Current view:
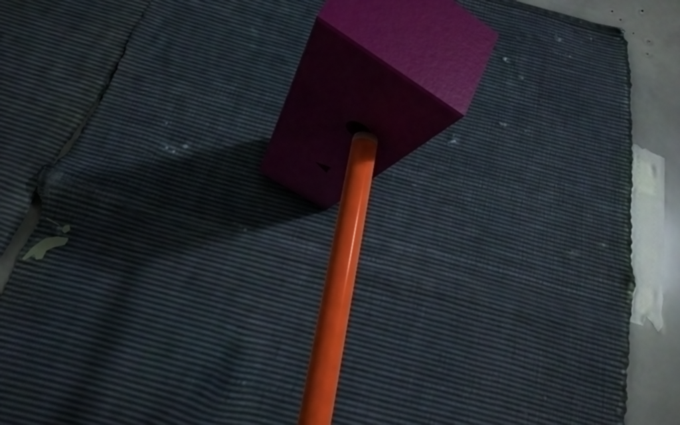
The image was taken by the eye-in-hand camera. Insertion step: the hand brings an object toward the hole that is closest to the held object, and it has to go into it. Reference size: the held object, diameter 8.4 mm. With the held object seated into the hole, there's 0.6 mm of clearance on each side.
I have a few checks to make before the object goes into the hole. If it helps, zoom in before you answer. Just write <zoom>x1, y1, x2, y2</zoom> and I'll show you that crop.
<zoom>300, 90, 410, 200</zoom>
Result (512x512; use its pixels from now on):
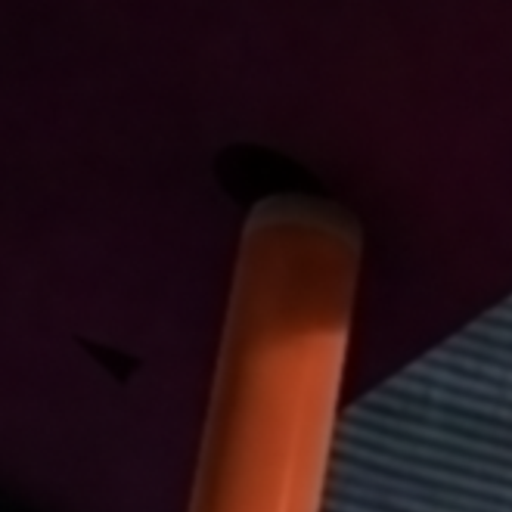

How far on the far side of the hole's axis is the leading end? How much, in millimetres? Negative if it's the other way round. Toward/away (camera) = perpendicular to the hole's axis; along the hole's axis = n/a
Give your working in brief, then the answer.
Leading end at (305,223), hole at (272,187)
Gap along the axis ≈ 2.7 mm
Pushed straight in, it lands at (320,193)
Its miss has a component of 17.4 px nearer to the camera
Scale that way ≈ 7.18 px/mm
Offset = 17.4 / 7.18 = 2.4 mm
=> -2.4

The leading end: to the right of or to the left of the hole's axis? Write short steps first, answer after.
Leading end at (305,223), hole at (272,187)
Gap along the axis ≈ 2.7 mm
Pushed straight in, it lands at (320,193)
Its miss has a component of 45.8 px to the right
Scale that way ≈ 14.0 px/mm
Offset = 45.8 / 14.0 = 3.3 mm
=> right

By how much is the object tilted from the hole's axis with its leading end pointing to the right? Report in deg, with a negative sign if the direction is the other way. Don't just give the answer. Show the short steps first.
Leading end at (305,223)
10 mm back along its center line: (282,350)
If it were straight, that would be at (246,339)
The difference has a component of 36.8 px to the right
At about 14.57 px/mm, that's 36.8 / 14.57 = 2.5 mm
Its tail end leans asin(2.5 / 10) = 14° that way, so its leading end points to the left
=> -14
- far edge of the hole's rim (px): (258,216)
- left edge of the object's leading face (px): (248,208)
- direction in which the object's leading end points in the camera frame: [0.18, -0.93, 0.33]
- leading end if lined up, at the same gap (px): (256,217)
